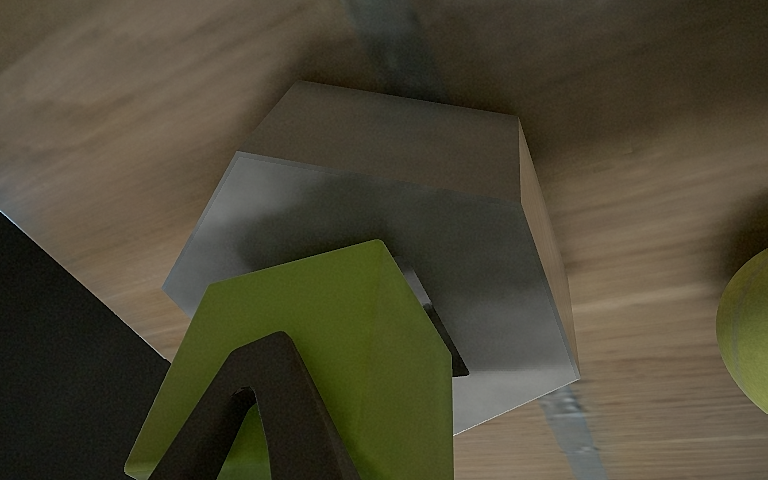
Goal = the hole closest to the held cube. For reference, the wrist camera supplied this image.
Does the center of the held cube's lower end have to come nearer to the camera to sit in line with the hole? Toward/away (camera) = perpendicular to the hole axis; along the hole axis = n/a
no
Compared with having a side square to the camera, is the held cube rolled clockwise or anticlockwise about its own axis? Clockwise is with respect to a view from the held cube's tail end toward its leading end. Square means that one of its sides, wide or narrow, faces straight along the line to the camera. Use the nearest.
anticlockwise
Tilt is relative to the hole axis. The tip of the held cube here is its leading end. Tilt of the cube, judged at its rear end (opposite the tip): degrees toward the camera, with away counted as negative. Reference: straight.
-2°
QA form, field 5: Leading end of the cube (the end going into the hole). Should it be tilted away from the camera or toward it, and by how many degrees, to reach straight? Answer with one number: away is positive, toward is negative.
2°
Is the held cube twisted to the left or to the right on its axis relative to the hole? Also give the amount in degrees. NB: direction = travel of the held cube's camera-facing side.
1° right
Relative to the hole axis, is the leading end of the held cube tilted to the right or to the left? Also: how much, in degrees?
7° left
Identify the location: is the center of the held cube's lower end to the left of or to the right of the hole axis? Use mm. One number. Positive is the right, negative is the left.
-9.1
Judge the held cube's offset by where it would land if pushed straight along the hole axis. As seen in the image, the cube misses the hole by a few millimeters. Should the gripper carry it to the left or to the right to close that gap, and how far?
To the right, 9.1 mm
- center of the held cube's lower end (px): [336, 319]
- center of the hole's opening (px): [361, 332]
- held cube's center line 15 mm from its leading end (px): [327, 362]
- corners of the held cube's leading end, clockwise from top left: [206, 281], [381, 234], [453, 354], [305, 378]
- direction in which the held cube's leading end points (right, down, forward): [0.09, -0.69, 0.72]
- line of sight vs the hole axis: 53°
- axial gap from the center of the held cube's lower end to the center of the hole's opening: 7.4 mm
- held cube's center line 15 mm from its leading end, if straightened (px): [322, 359]
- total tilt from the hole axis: 7°
